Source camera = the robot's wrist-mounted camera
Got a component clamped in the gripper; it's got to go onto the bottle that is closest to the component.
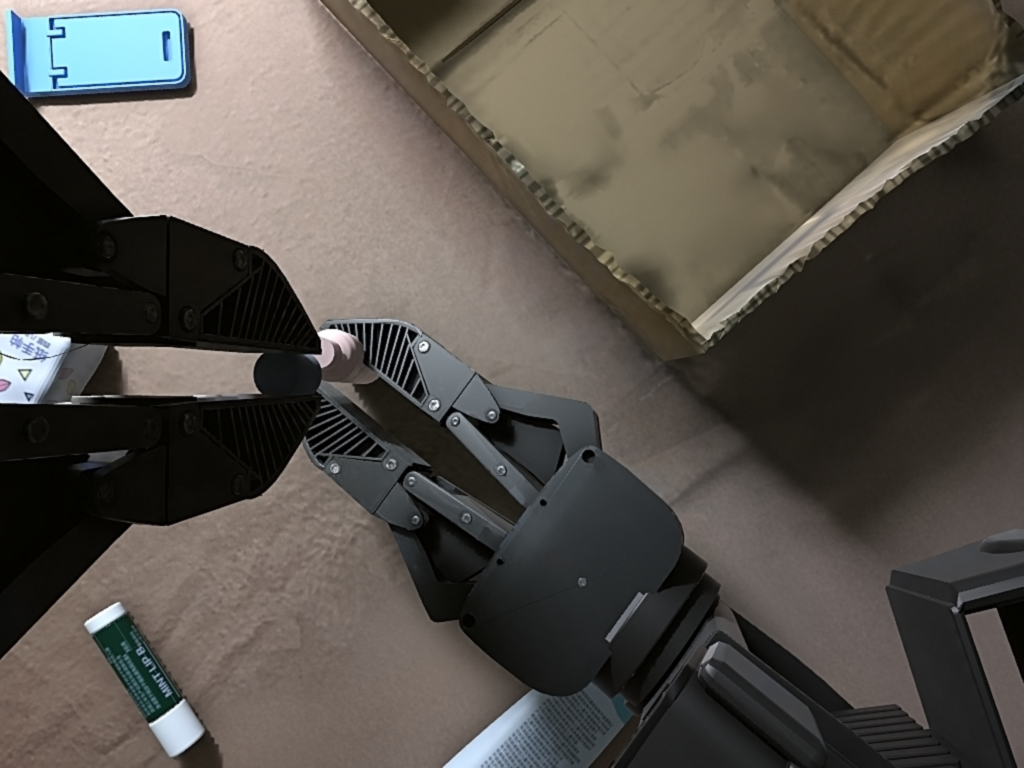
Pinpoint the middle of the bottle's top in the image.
x=318, y=352
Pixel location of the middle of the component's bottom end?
x=302, y=375
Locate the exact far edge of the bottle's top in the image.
x=302, y=350
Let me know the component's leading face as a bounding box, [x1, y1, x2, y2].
[281, 351, 323, 398]
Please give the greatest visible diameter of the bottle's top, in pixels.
32 px
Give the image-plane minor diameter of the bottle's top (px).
31 px
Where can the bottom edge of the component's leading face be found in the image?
x=299, y=398
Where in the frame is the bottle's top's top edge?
x=320, y=336
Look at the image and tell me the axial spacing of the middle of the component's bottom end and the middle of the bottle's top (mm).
27 mm
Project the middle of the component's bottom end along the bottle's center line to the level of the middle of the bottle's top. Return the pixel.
x=327, y=377
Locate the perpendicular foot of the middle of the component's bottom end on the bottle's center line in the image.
x=292, y=347
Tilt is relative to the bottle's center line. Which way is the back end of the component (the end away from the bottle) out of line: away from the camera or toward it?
Away from the camera
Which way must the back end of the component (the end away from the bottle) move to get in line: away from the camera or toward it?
Toward it
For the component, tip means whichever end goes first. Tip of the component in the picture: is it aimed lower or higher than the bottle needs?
higher
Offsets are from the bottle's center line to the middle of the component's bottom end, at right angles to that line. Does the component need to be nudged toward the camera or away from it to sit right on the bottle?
Away from it
